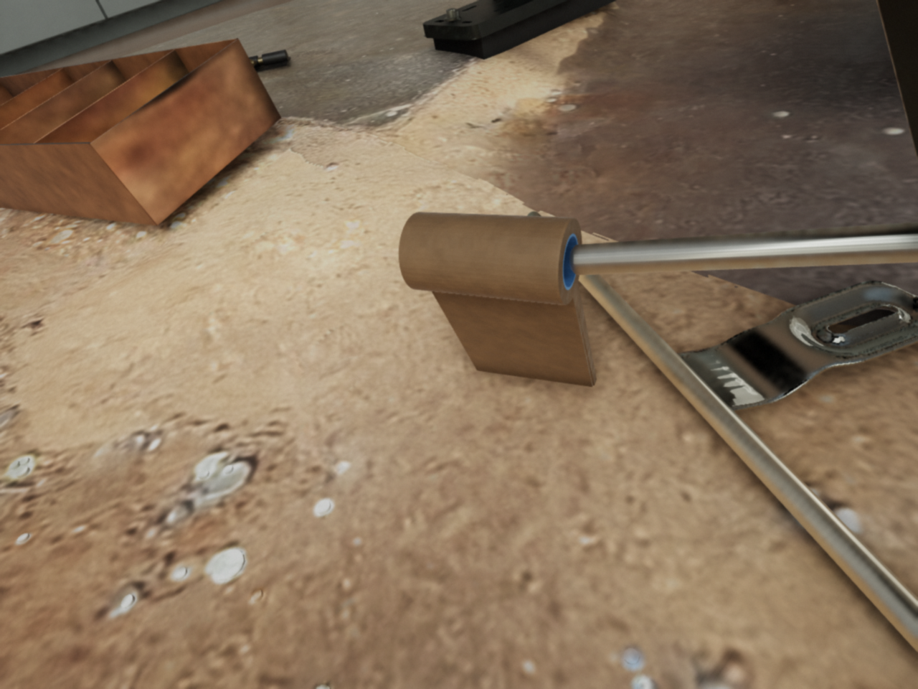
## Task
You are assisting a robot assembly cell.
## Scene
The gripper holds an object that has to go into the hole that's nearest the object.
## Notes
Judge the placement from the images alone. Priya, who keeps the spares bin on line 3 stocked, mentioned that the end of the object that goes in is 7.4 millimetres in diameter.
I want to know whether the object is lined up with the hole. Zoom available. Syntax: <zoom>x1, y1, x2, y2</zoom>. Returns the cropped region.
<zoom>540, 210, 710, 380</zoom>
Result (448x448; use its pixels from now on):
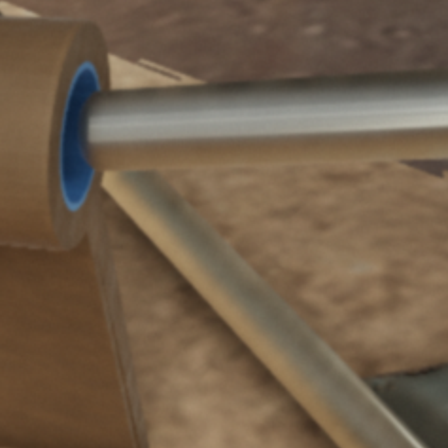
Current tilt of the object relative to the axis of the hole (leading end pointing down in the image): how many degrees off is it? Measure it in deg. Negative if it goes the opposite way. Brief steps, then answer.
Leading end at [86, 131]
20 mm back along its center line: [311, 120]
If it were straight, that would be at [312, 147]
The difference has a component of 26.8 px up in the image
At about 11.79 px/mm, that's 26.8 / 11.79 = 2.3 mm
Its tail end leans asin(2.3 / 20) = 7° that way, so its leading end points down in the image
Final answer: +7
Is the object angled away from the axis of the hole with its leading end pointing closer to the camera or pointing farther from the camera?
Farther
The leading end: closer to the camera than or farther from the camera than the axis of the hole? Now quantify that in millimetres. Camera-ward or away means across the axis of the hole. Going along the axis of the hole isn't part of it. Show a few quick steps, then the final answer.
Leading end at [86, 131], hole at [81, 136]
Gap along the axis ≈ 1.6 mm
Pushed straight in, it lands at [69, 130]
Its miss has a component of 12.0 px closer to the camera
Scale that way ≈ 2.79 px/mm
Offset = 12.0 / 2.79 = 4.3 mm
Final answer: 4.3 mm closer
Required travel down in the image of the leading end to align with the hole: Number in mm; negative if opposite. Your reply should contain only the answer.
+0.5
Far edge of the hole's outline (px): [98, 137]
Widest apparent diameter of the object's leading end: 81 px
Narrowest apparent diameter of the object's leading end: 26 px
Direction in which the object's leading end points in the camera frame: [-0.86, -0.03, 0.51]
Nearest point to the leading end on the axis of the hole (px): [97, 138]
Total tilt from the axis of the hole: 8°
